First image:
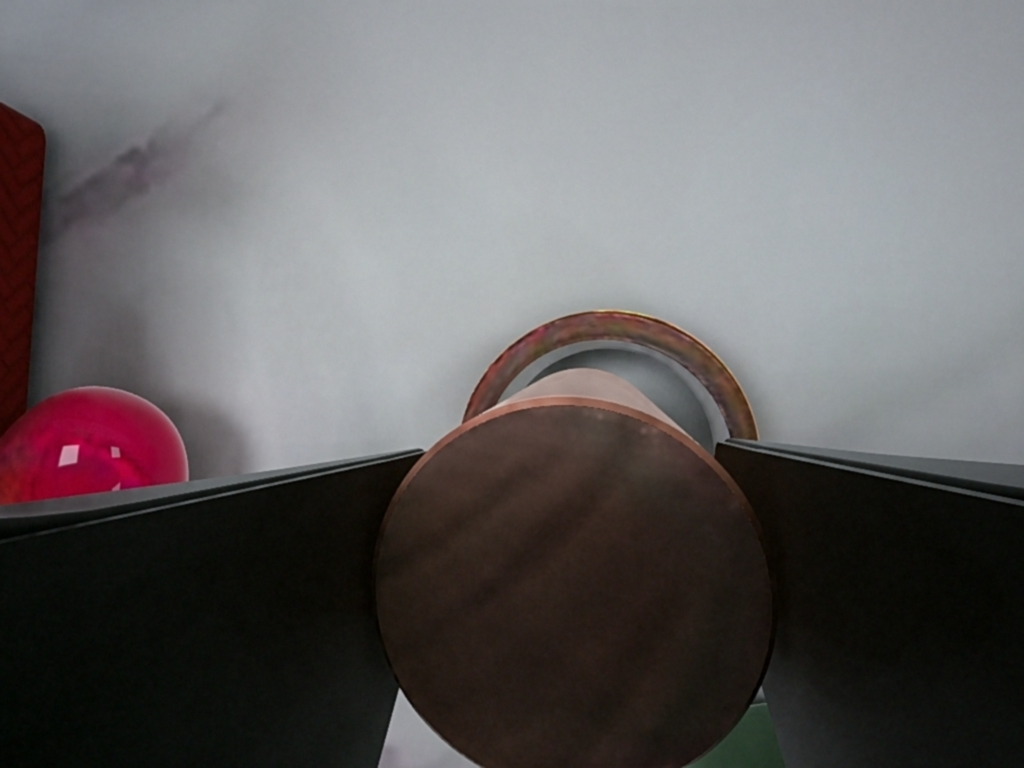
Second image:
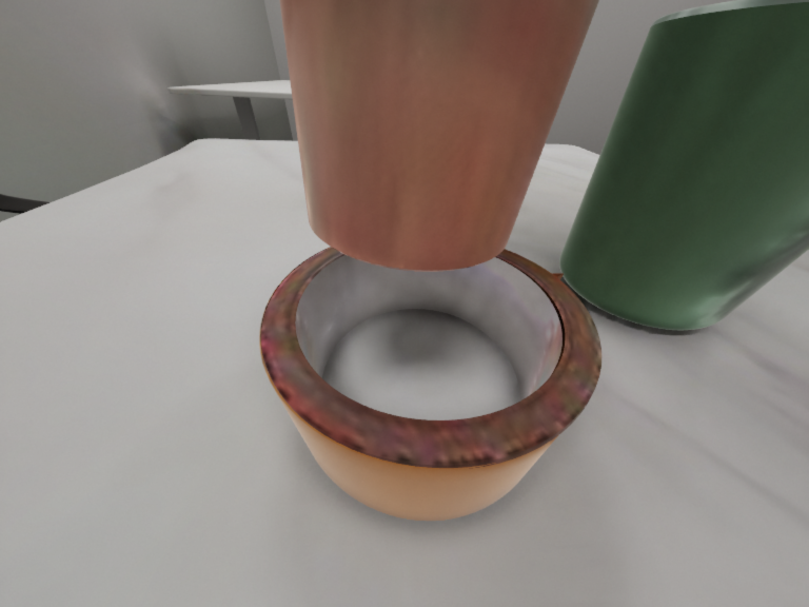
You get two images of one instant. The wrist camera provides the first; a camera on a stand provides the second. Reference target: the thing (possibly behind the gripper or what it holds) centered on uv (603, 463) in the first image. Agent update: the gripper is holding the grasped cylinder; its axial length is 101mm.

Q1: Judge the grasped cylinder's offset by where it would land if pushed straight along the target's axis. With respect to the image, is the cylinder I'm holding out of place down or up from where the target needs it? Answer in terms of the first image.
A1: up

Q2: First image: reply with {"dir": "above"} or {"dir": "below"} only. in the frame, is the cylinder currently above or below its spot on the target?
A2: {"dir": "above"}

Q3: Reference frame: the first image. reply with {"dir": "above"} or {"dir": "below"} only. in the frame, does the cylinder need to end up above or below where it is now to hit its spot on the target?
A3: {"dir": "below"}

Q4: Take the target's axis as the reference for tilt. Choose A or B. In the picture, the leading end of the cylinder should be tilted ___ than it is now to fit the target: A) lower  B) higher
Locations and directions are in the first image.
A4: A

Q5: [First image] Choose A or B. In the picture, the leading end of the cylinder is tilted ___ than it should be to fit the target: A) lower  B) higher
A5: B

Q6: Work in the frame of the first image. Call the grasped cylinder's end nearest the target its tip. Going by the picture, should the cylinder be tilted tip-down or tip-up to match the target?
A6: tip-down

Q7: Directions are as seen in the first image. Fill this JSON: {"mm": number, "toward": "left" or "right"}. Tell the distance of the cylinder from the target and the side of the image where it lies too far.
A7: {"mm": 5.4, "toward": "left"}

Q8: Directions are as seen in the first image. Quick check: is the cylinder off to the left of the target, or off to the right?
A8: It's off to the left.
